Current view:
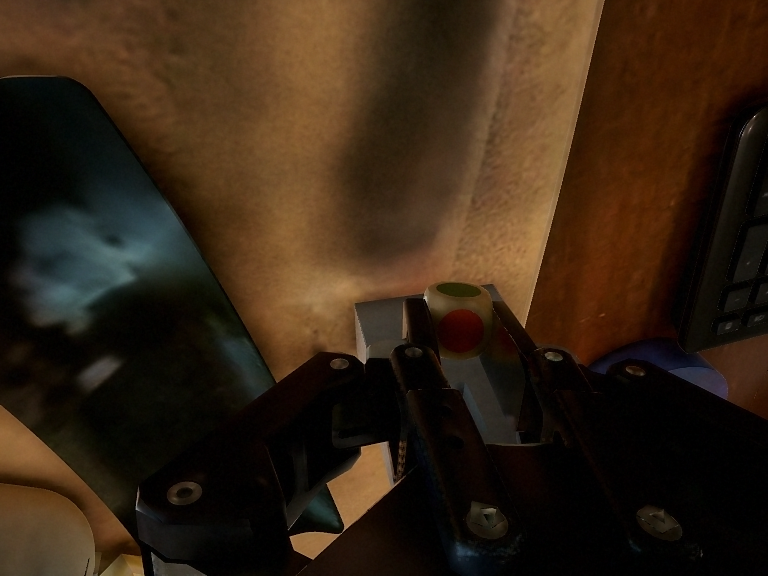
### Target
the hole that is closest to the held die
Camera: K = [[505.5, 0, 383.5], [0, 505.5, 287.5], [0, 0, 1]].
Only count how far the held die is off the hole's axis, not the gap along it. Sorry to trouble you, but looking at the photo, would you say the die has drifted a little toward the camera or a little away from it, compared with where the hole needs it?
away

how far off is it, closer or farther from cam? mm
farther, 5 mm

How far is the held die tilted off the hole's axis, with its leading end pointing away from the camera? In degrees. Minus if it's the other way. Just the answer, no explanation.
-19.1

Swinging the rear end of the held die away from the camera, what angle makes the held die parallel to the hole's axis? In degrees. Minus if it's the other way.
-19.1

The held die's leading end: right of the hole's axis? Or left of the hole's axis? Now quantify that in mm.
0 mm

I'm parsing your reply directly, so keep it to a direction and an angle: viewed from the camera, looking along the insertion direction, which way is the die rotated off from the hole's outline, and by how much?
clockwise 11.3°

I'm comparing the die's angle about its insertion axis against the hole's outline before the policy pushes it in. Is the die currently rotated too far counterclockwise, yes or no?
No.

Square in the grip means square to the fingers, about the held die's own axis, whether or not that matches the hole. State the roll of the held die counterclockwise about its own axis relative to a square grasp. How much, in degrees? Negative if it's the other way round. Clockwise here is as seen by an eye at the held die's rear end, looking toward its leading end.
-0.6

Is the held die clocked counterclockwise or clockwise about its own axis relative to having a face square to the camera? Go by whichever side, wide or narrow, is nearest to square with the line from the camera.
counterclockwise

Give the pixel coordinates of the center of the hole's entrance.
x=445, y=410

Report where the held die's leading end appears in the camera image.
x=452, y=347

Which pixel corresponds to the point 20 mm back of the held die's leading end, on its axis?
x=458, y=292

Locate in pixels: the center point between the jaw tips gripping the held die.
x=453, y=326

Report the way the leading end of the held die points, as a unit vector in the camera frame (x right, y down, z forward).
[-0.05, 0.95, 0.31]

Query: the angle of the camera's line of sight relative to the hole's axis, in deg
40.1°

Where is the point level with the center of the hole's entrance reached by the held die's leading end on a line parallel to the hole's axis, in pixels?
x=447, y=400
